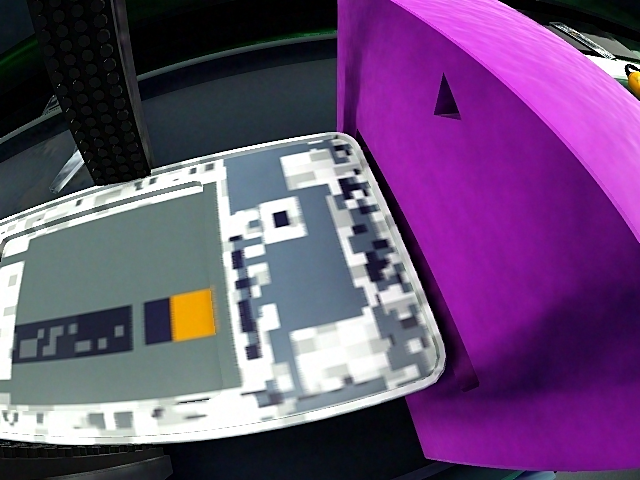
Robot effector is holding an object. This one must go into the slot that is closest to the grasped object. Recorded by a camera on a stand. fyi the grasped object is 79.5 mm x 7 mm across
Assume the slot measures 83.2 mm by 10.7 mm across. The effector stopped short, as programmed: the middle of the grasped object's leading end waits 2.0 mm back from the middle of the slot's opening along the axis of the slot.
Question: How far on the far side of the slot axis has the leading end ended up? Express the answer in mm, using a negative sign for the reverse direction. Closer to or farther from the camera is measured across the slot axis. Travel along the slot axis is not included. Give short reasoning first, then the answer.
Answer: Leading end at (396,233), slot at (406,238)
Gap along the axis ≈ 2.0 mm
Pushed straight in, it lands at (402,231)
Its miss has a component of 1.5 px away from the camera
Scale that way ≈ 1.36 px/mm
Offset = 1.5 / 1.36 = 1.1 mm
Answer: +1.1

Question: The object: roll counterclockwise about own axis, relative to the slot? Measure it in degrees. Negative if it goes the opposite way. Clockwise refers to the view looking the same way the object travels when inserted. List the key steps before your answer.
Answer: Across its leading end, its midline runs from (355,142) to (447,364)
Matched to the slot, that would run from (354,146) to (449,362)
So it's rolled about 3° clockwise
Answer: -3

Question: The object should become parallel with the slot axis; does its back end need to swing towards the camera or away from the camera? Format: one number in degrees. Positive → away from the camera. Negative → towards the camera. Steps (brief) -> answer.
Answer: Leading end at (396,233)
50 mm back along its center line: (207,274)
If it were straight, that would be at (208,277)
The difference has a component of 0.4 px towards the camera
At about 0.91 px/mm, that's 0.4 / 0.91 = 0.4 mm
Its back end leans asin(0.4 / 50) = 0° that way
Answer: 0

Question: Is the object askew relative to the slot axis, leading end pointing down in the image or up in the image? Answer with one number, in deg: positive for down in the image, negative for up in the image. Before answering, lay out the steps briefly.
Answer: Leading end at (396,233)
50 mm back along its center line: (207,274)
If it were straight, that would be at (208,277)
The difference has a component of 3.3 px up in the image
At about 3.97 px/mm, that's 3.3 / 3.97 = 0.8 mm
Its back end leans asin(0.8 / 50) = 1° that way, so its leading end points down in the image
Answer: +1
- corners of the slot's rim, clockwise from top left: (356,127), (480,385), (462,393), (355,152)
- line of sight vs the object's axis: 70 degrees
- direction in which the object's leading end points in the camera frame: [0.97, -0.21, 0.13]
